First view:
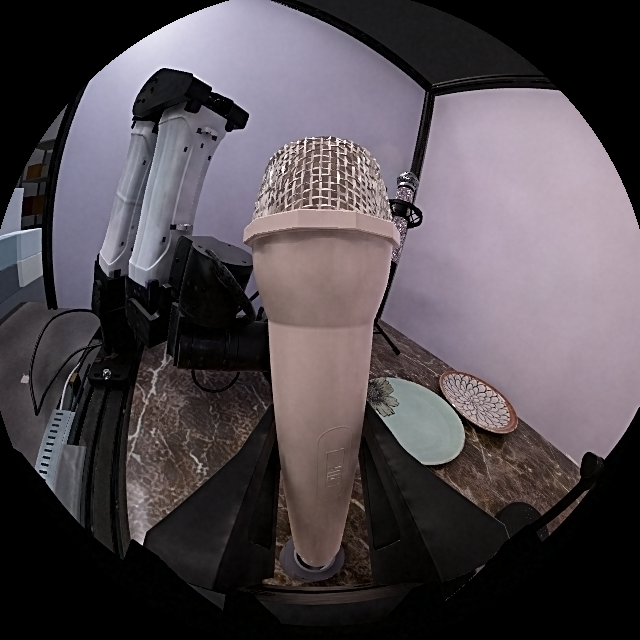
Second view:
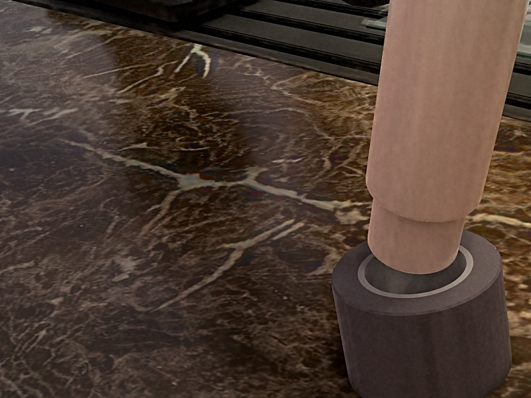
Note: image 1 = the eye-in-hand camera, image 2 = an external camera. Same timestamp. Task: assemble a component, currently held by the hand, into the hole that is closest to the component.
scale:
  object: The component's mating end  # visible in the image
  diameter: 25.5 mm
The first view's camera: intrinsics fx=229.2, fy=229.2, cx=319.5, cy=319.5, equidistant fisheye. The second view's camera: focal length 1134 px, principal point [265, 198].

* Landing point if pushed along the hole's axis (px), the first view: [315, 554]
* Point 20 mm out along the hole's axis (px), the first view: [321, 550]
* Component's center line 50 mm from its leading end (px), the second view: [441, 93]
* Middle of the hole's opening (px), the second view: [415, 266]
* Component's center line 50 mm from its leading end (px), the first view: [317, 526]
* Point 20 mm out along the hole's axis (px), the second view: [405, 204]
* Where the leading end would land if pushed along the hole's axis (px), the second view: [414, 266]
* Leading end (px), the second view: [411, 247]
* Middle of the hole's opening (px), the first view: [315, 554]
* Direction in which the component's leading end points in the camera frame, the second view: [-0.07, 0.81, 0.59]
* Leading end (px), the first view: [316, 553]
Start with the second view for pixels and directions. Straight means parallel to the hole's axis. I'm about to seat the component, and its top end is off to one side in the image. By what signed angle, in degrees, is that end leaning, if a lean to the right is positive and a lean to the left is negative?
15°
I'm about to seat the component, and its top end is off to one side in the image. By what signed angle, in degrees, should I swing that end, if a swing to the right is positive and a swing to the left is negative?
-15°
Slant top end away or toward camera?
away
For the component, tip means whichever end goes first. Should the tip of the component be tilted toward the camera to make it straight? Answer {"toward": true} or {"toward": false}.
{"toward": true}
